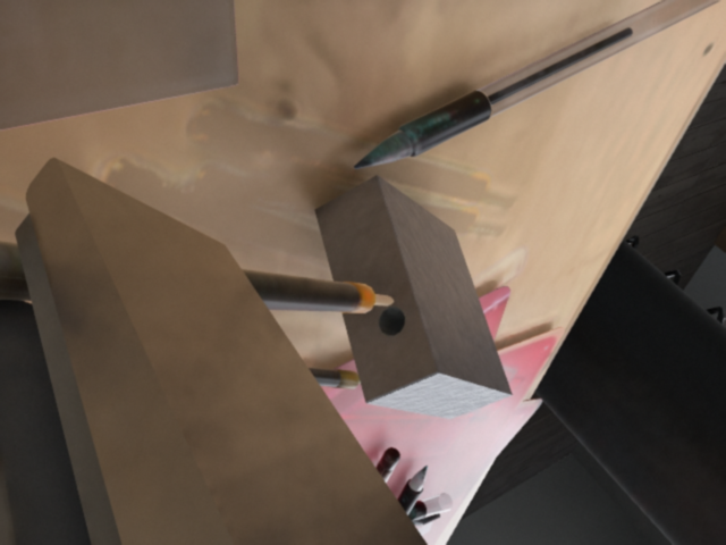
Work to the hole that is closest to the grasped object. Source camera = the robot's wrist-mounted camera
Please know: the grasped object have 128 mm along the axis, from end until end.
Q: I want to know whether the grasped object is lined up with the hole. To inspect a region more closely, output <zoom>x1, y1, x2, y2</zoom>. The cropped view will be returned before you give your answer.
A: <zoom>290, 240, 410, 360</zoom>
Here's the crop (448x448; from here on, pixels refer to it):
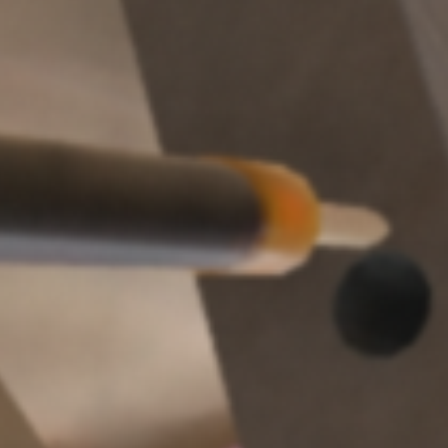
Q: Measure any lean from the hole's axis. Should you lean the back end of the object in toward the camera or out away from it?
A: away
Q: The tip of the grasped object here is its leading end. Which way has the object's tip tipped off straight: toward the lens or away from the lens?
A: Away from the lens, by 15°.
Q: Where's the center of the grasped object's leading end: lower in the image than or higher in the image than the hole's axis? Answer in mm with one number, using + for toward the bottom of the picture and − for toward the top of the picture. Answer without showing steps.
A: -4.3
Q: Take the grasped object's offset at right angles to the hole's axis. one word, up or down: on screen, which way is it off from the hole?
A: up
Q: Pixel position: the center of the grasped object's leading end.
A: [381, 229]
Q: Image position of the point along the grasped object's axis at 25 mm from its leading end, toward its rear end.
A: [243, 217]
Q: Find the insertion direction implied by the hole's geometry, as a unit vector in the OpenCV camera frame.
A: [0.50, 0.24, 0.83]
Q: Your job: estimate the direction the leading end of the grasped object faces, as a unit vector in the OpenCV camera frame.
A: [0.33, 0.06, 0.94]
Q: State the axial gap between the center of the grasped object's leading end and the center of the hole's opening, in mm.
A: 2.0
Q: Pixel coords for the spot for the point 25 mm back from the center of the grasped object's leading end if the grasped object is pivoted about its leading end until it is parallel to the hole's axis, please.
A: [162, 133]
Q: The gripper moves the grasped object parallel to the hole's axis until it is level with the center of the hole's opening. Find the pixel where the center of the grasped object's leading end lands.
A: [396, 235]
